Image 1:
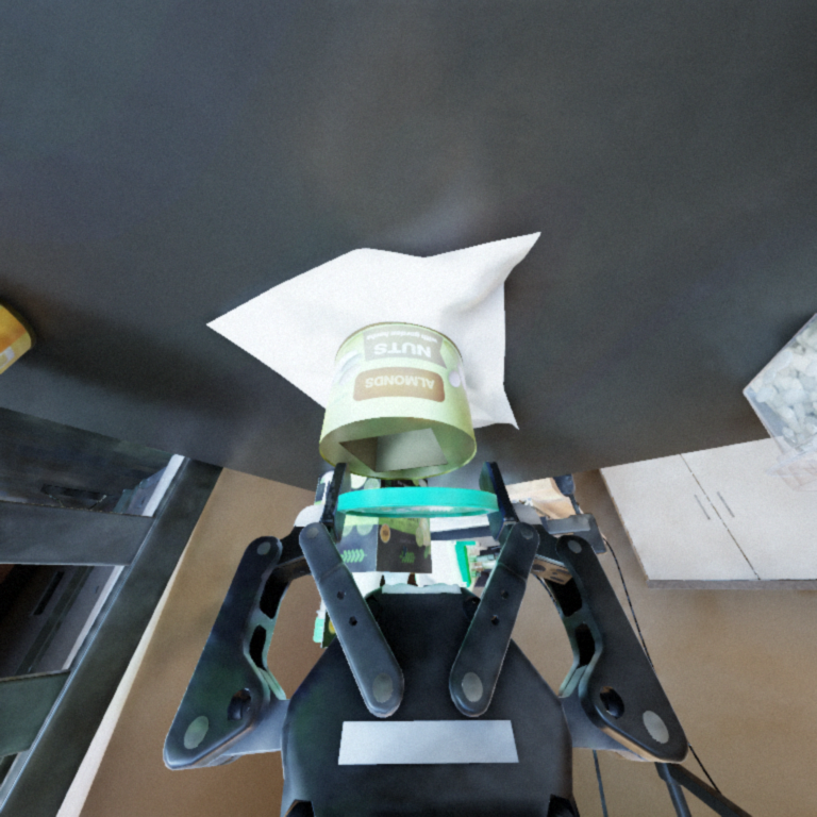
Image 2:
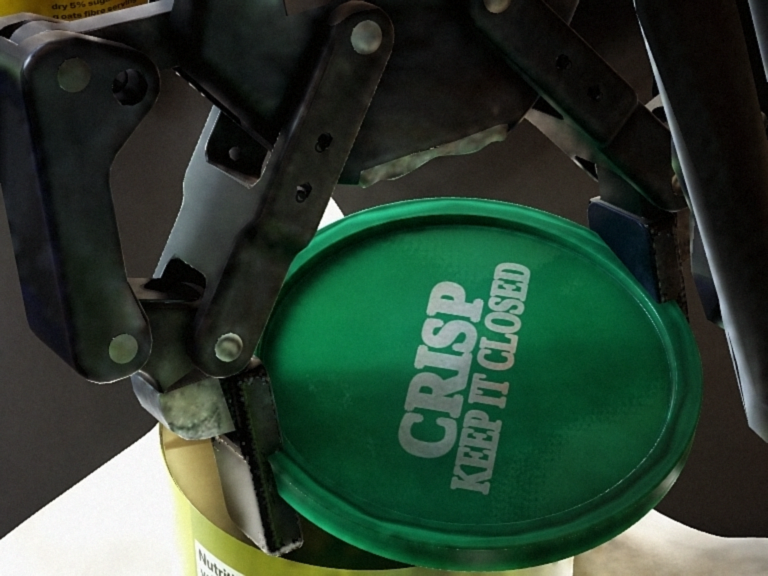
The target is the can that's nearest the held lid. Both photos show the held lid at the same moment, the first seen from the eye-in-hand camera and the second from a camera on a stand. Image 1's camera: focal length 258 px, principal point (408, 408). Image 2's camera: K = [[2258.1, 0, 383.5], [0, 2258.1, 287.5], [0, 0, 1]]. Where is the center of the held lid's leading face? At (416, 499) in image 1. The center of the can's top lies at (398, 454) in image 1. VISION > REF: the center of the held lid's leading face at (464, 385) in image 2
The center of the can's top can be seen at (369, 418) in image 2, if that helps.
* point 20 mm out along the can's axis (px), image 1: (398, 491)
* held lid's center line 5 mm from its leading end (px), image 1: (416, 508)
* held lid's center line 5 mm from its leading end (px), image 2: (466, 367)
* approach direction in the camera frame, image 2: [0.01, 0.78, 0.63]
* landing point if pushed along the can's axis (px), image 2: (462, 460)
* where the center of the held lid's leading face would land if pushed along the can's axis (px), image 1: (415, 466)
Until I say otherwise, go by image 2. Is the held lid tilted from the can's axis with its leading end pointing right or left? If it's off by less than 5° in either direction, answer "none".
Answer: none
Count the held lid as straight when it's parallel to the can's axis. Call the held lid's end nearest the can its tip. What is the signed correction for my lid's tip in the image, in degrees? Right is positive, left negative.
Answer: 3°
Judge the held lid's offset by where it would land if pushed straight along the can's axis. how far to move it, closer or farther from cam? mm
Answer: farther, 12 mm
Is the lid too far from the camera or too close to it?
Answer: Too close to the camera, by 12 mm.
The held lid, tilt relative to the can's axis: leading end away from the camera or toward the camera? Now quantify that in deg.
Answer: away, 7°
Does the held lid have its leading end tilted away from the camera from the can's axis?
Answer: yes
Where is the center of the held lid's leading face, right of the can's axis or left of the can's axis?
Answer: right
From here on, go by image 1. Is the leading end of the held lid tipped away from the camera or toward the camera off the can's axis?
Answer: toward
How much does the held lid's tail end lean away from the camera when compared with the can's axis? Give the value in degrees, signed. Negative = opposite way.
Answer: +7
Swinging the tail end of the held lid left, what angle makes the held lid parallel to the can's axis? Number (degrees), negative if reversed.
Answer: -1
